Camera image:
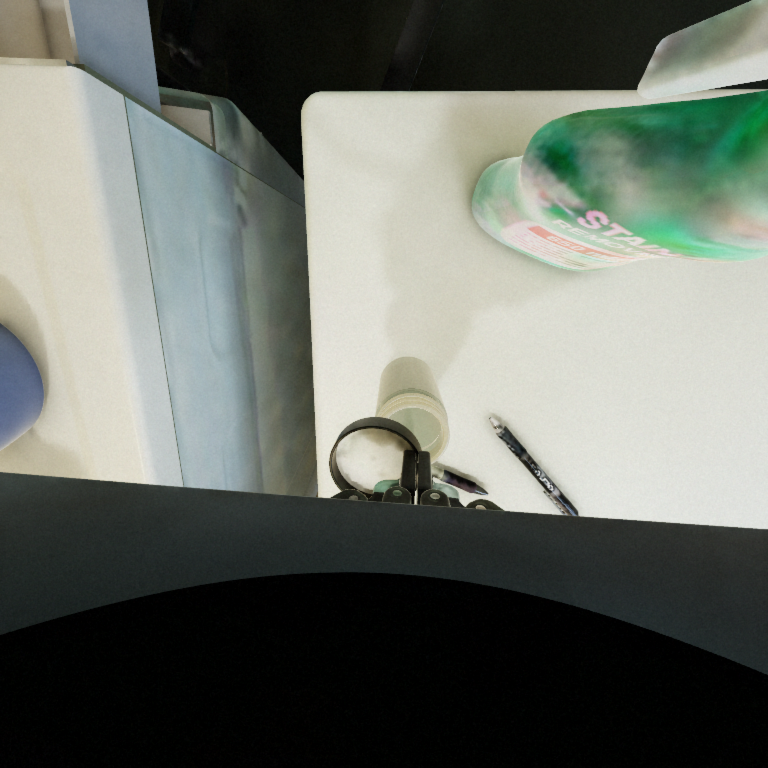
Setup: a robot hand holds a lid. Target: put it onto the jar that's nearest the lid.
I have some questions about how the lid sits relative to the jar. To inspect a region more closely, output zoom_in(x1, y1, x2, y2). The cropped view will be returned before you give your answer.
zoom_in(280, 330, 510, 560)
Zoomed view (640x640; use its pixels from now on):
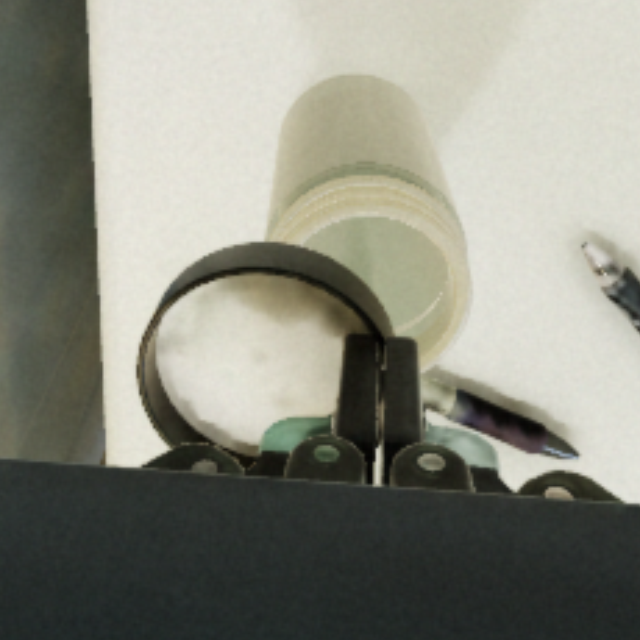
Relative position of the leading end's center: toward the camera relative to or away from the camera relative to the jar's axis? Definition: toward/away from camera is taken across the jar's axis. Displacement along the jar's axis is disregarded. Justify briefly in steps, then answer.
Leading end at [273, 351], jar at [369, 299]
Gap along the axis ≈ 7.6 mm
Pushed straight on, it lands at [274, 334]
Its miss has a component of 34.5 px away from the camera
Scale that way ≈ 4.22 px/mm
Offset = 34.5 / 4.22 = 8.2 mm
=> Away
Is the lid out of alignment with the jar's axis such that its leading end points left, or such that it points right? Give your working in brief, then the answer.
Leading end at [273, 351]
10 mm back along its center line: [267, 376]
If it were straight, that would be at [271, 377]
The difference has a component of 4.1 px left
At about 5.04 px/mm, that's 4.1 / 5.04 = 0.8 mm
Its tail end leans asin(0.8 / 10) = 5° that way, so its leading end points right
=> Right
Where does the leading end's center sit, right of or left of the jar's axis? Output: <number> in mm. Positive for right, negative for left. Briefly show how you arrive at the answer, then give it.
Leading end at [273, 351], jar at [369, 299]
Gap along the axis ≈ 7.6 mm
Pushed straight on, it lands at [274, 334]
Its miss has a component of 94.8 px left
Scale that way ≈ 4.7 px/mm
Offset = 94.8 / 4.7 = 20.2 mm
=> -20.2
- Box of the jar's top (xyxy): [266, 203, 472, 388]
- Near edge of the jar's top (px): [369, 202]
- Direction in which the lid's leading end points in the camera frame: [0.11, -0.31, 0.94]
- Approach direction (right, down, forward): [0.02, -0.31, 0.95]
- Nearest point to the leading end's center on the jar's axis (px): [370, 315]
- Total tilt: 5 deg
